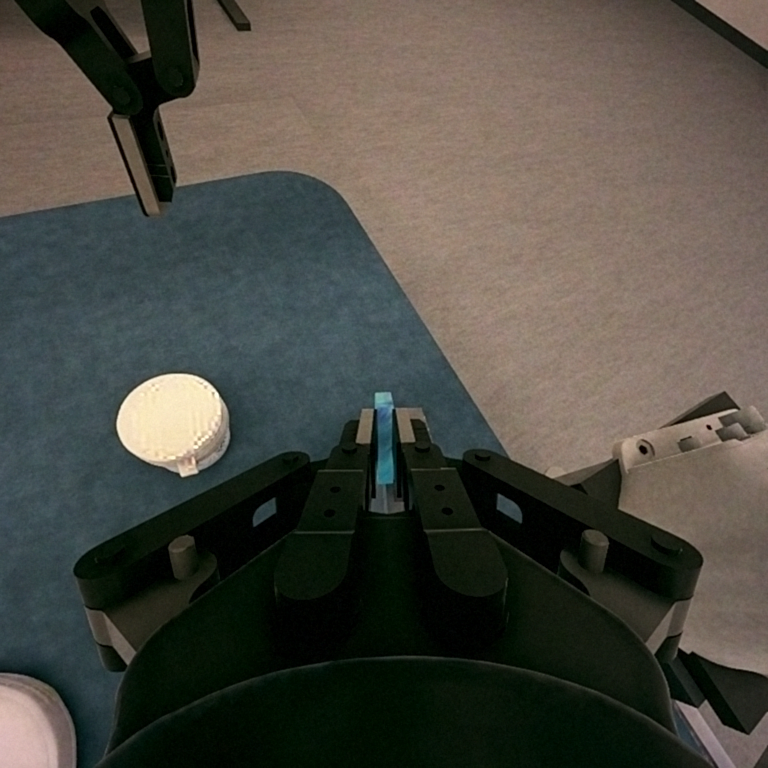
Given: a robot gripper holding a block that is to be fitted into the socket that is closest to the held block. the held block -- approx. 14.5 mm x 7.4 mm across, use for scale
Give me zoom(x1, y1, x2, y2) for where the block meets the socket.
zoom(280, 370, 470, 560)
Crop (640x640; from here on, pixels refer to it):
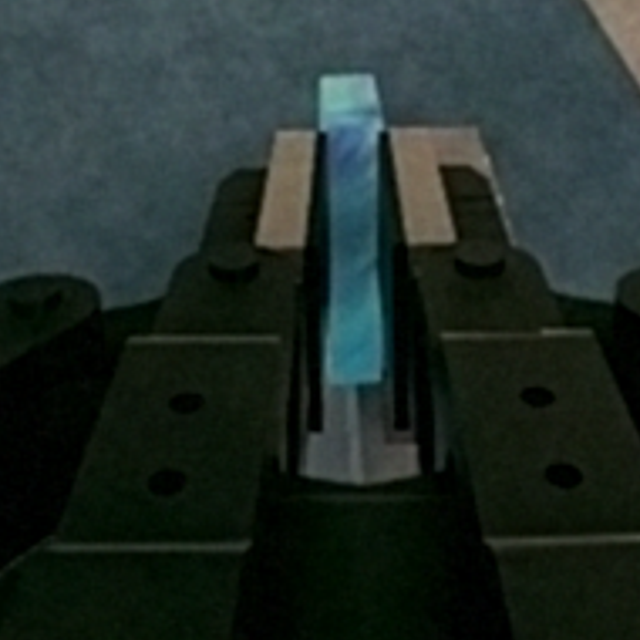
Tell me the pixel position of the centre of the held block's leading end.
(351,352)
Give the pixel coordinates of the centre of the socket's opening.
(412,404)
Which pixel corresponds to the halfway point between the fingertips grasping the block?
(354,220)
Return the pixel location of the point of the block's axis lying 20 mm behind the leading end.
(350,237)
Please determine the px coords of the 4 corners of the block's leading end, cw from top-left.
(323,323), (371,321), (381,383), (329,386)
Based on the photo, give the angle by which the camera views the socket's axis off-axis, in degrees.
49.1
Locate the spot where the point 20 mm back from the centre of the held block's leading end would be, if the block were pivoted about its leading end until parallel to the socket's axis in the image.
(349,238)
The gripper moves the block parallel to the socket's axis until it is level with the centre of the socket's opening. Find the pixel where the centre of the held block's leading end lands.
(351,374)
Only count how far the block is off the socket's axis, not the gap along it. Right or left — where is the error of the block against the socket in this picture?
Left
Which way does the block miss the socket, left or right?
left
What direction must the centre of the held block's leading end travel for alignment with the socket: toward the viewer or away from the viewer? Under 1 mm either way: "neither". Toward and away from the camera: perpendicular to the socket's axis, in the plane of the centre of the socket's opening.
Toward
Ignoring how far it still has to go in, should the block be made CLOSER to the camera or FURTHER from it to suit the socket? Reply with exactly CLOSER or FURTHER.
CLOSER
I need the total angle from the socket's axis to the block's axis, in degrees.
0.5
